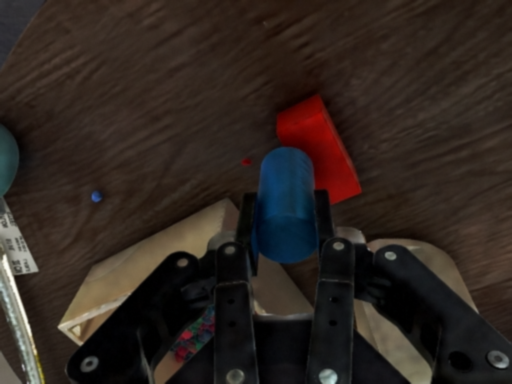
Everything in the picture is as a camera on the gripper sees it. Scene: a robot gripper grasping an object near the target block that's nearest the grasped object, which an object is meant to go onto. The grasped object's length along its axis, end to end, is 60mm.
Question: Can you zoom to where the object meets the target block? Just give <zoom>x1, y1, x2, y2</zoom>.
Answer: <zoom>160, 40, 390, 270</zoom>
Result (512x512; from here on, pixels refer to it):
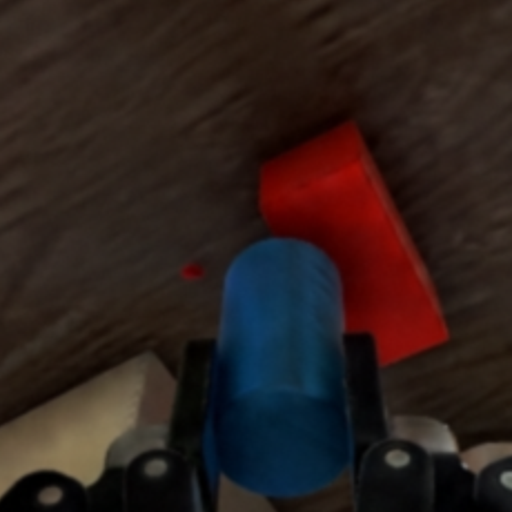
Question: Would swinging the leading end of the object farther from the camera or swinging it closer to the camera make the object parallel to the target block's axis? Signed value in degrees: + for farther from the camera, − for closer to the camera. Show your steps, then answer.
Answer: If it were straight, the object would be seen about 29° from end-on
It's seen about 32° from end-on
Its back end leans 32 - 29 = 3° farther from the camera, so its leading end points closer to the camera
Final answer: 3
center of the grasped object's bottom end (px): (282, 287)
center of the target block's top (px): (357, 276)
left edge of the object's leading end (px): (225, 290)
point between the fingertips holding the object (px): (279, 368)
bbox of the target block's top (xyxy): [256, 159, 450, 379]
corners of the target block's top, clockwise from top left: (256, 208), (360, 159), (450, 340), (354, 379)
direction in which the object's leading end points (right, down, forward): [0.07, -0.58, 0.81]
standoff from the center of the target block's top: 6.5 mm
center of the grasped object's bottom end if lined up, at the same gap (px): (358, 289)
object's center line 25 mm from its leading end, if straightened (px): (282, 340)
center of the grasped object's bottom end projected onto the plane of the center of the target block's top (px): (283, 275)
